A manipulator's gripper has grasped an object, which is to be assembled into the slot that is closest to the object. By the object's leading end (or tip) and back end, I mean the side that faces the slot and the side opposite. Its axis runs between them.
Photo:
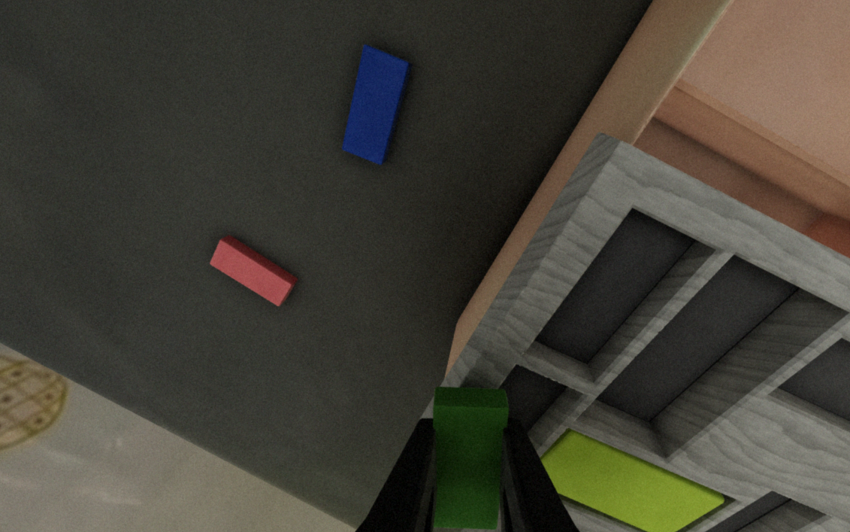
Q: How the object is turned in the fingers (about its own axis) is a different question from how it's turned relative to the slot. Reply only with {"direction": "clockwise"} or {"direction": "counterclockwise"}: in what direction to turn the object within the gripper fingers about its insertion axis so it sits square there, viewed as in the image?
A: {"direction": "counterclockwise"}
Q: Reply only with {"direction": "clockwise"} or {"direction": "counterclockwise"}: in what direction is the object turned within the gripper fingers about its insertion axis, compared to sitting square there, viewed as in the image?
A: {"direction": "clockwise"}
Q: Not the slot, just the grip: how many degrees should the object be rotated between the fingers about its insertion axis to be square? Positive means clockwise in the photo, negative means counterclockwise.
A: -2°
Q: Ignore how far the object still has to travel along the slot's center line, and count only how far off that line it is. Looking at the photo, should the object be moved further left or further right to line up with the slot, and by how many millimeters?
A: Further right, 13 mm
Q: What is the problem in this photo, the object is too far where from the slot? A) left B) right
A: A
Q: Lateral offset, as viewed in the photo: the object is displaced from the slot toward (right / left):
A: Left
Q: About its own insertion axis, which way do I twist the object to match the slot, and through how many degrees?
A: Clockwise, through 23 degrees.
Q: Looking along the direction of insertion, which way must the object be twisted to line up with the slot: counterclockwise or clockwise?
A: clockwise
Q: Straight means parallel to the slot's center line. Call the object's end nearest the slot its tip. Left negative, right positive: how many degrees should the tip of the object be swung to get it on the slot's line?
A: 6°
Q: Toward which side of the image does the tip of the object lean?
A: Left
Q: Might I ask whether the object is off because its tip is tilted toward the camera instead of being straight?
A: No
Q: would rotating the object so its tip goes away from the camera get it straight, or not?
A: no
